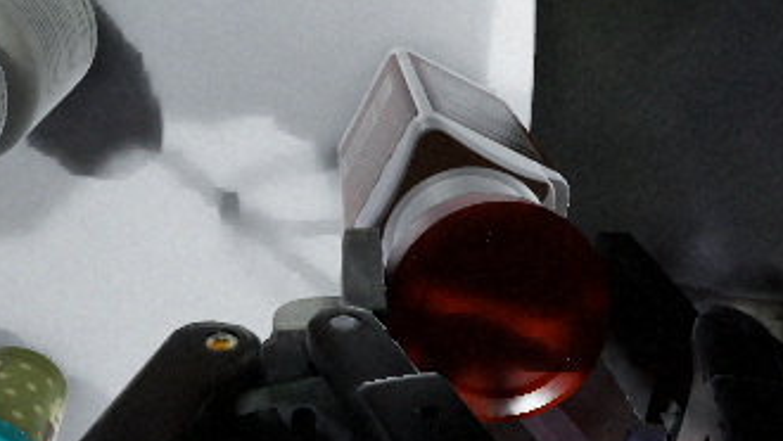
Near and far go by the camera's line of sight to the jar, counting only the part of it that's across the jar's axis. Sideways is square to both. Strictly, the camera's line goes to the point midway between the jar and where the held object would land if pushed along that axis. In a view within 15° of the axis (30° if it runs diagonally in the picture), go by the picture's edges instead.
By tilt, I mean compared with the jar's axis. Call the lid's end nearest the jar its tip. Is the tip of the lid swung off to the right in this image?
No.
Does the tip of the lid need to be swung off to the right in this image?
Yes.
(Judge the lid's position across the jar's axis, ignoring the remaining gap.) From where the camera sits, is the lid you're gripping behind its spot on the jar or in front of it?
Behind
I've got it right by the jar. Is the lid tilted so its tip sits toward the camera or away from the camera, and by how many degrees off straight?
Tip away from the camera, 14°
